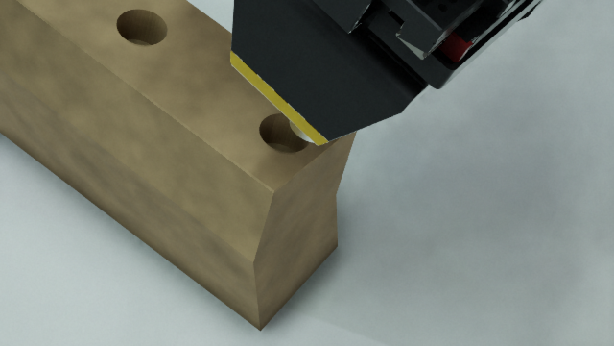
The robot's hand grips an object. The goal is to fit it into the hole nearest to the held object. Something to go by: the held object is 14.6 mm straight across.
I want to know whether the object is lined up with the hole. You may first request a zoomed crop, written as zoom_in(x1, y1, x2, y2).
zoom_in(200, 50, 380, 230)
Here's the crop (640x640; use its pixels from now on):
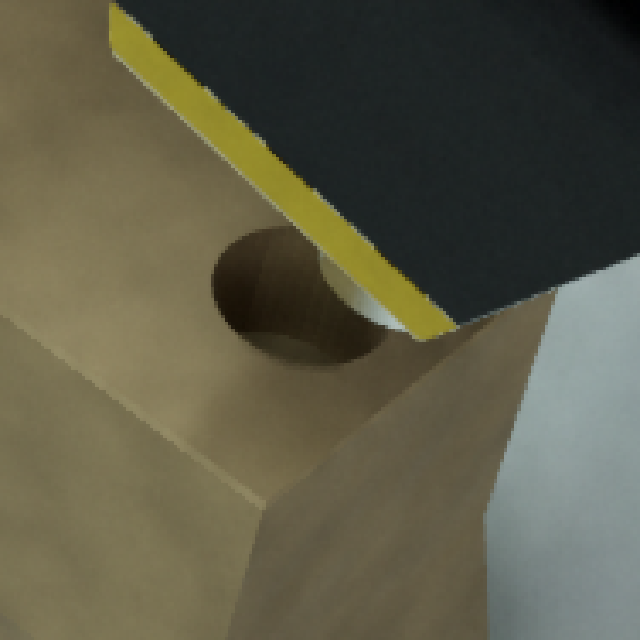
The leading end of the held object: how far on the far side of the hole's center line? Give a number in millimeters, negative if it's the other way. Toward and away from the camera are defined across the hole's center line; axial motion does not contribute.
-2.8
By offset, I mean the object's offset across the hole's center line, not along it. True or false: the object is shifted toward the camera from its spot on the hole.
True
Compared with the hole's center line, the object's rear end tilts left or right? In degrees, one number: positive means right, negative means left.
0
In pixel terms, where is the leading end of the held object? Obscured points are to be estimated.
(404, 270)
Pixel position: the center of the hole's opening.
(303, 295)
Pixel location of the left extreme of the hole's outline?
(213, 268)
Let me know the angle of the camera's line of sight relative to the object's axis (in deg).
46 degrees
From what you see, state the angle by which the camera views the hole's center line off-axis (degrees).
45 degrees
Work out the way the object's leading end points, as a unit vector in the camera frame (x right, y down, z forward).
[-0.21, 0.67, 0.71]
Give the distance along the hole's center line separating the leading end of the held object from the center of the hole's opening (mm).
9.0 mm
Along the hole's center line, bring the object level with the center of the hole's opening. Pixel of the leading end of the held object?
(381, 344)
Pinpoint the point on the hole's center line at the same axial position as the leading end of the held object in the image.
(325, 220)
